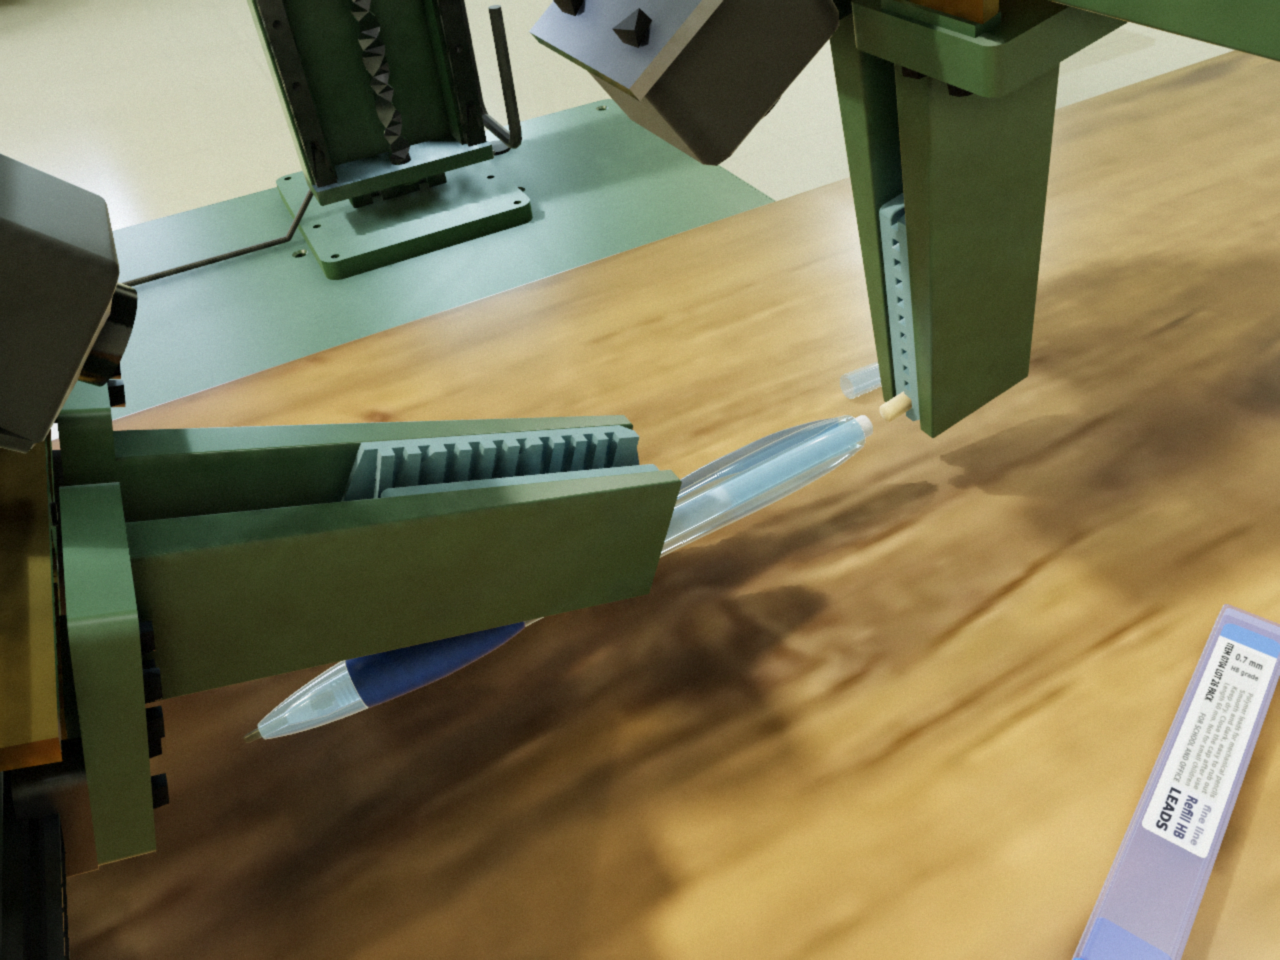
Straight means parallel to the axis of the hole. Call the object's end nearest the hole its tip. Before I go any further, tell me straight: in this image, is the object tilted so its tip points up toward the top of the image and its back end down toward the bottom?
No

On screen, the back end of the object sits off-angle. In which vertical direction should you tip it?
Down

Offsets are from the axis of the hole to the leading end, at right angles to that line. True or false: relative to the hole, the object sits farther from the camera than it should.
False

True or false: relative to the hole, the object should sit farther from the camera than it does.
True
